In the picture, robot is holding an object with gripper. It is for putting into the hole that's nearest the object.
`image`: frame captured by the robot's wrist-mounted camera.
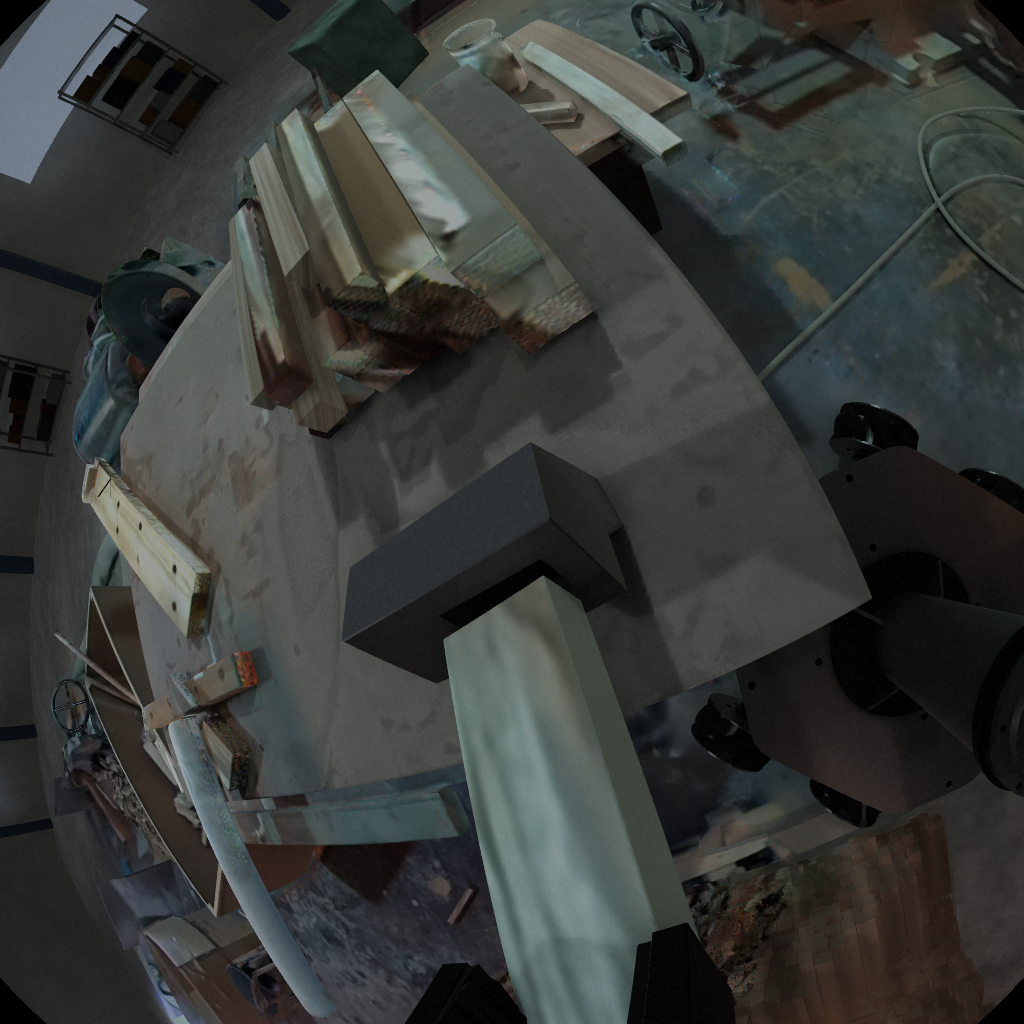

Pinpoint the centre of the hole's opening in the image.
(508, 603)

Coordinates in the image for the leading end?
(511, 620)

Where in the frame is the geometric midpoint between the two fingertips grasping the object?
(582, 993)

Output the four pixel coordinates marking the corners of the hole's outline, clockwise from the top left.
(438, 616), (540, 558), (578, 589), (481, 639)

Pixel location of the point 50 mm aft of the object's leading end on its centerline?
(554, 782)

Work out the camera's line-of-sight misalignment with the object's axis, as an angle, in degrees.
58 degrees

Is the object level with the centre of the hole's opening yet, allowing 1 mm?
No

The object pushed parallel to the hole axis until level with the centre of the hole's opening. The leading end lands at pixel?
(509, 603)

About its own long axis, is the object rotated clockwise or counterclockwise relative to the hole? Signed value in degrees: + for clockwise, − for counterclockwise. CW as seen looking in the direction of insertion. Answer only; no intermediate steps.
-1

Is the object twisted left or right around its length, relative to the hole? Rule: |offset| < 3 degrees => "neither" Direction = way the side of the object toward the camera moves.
neither

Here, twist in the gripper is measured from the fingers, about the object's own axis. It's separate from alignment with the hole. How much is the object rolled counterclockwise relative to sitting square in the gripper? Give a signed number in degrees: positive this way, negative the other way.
7

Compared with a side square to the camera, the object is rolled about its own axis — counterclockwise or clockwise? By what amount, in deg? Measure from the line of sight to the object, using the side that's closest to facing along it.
Counterclockwise, 31 degrees

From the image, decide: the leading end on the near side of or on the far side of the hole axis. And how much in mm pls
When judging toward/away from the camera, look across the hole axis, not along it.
Near side, 0.1 mm
